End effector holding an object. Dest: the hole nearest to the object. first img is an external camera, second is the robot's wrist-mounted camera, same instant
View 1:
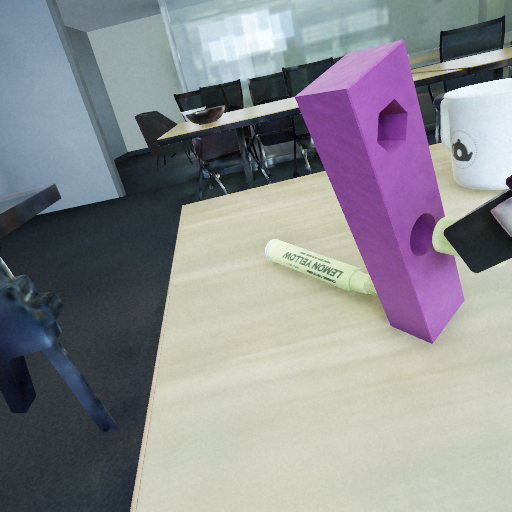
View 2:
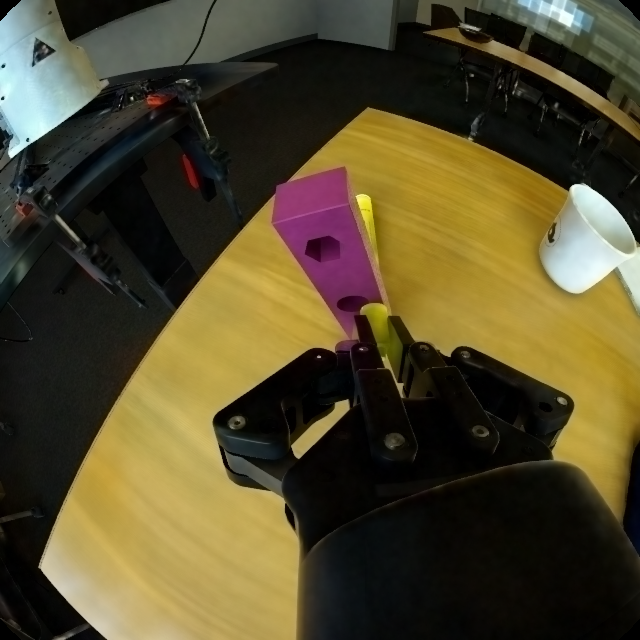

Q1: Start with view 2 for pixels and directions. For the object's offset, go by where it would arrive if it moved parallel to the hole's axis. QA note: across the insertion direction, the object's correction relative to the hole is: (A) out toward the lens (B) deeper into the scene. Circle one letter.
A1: A
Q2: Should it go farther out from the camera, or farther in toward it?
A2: Farther in toward the camera, 7 mm.
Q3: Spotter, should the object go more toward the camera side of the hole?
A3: Yes
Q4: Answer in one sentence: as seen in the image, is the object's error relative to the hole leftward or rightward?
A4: Its error is rightward.
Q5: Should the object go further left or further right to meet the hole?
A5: left
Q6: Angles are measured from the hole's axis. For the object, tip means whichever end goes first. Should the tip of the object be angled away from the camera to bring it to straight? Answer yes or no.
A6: no
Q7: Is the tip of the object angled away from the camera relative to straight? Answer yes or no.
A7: yes
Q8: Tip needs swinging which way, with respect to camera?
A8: Toward the camera.
